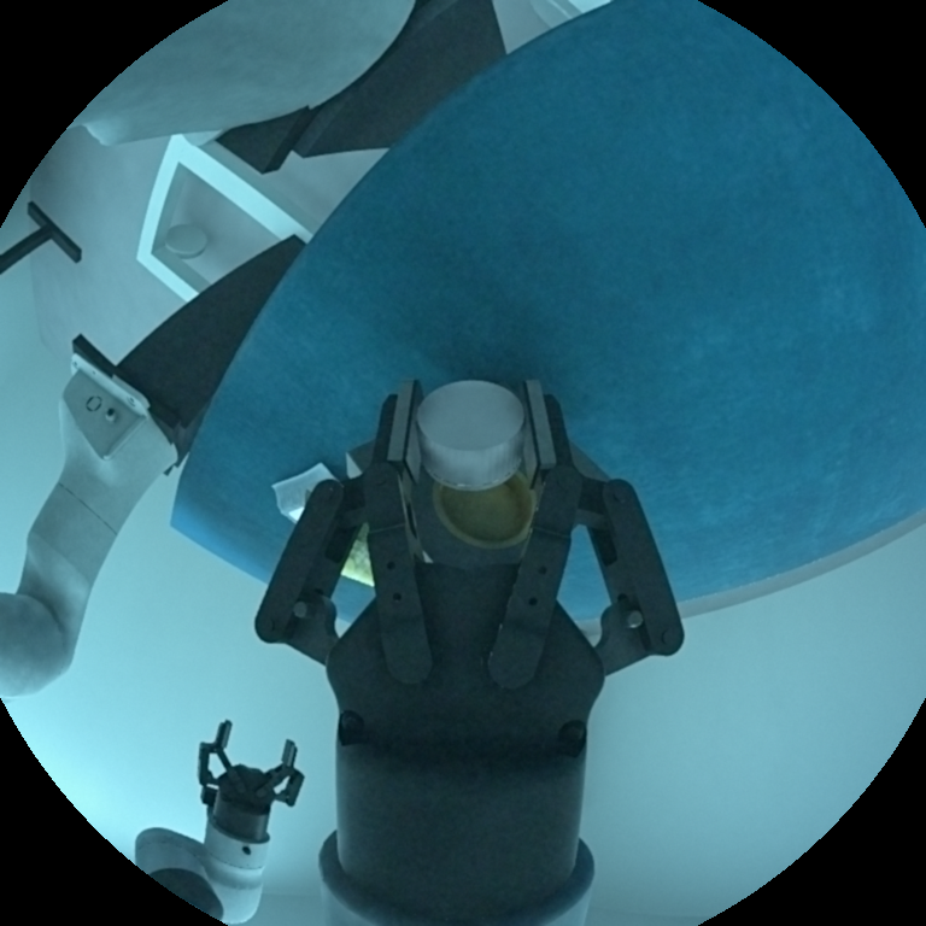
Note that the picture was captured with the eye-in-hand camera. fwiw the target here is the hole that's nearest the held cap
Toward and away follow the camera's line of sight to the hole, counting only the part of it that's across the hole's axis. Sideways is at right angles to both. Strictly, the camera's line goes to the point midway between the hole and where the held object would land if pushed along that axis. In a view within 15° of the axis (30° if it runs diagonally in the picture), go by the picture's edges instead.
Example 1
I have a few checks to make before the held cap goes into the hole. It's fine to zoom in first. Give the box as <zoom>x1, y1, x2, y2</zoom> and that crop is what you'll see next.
<zoom>310, 370, 570, 630</zoom>
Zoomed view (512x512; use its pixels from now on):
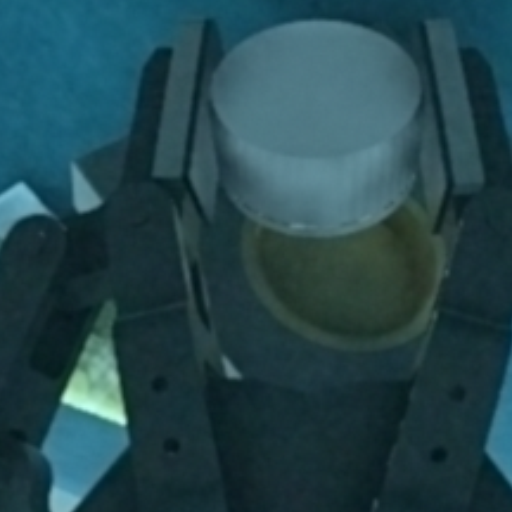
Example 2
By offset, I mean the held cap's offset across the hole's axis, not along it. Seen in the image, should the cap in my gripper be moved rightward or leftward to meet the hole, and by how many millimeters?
Rightward, 14.8 mm
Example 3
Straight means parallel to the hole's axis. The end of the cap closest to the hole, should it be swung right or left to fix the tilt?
It should be swung left.
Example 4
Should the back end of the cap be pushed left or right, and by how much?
Right, 14°
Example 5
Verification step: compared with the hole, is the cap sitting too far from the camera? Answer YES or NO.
NO
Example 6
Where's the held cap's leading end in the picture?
(318, 158)
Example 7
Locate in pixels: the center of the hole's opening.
(348, 251)
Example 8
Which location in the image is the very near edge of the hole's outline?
(317, 328)
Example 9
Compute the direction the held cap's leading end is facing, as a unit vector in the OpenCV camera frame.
[0.04, 0.66, 0.75]
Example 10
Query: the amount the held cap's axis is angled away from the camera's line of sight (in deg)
43
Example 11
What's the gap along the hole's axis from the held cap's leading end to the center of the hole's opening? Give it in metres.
0.0341 m
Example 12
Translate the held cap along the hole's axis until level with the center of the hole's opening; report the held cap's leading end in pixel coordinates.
(286, 245)
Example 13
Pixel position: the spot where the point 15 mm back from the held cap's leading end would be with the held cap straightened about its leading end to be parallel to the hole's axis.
(336, 109)
